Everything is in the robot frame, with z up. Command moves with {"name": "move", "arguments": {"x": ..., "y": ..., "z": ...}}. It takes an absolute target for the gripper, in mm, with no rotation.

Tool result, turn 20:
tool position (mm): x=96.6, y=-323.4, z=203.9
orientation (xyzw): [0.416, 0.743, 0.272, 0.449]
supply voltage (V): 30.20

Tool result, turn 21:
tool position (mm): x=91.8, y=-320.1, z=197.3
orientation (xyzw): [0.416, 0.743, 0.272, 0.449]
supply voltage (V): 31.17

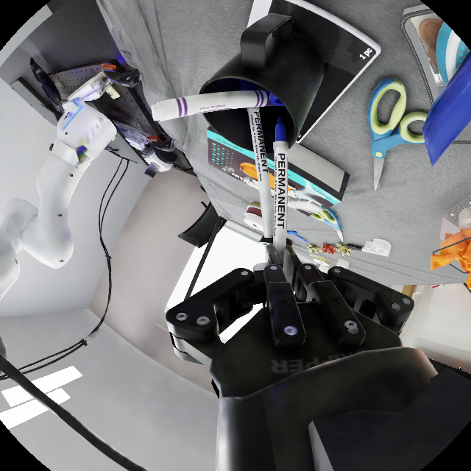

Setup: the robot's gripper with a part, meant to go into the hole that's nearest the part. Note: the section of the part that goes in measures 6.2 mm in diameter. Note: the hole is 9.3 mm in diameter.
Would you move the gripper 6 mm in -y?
{"name": "move", "arguments": {"x": 91.8, "y": -326.1, "z": 197.3}}
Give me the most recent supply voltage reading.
31.17 V
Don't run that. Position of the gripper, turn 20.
x=96.6, y=-323.4, z=203.9
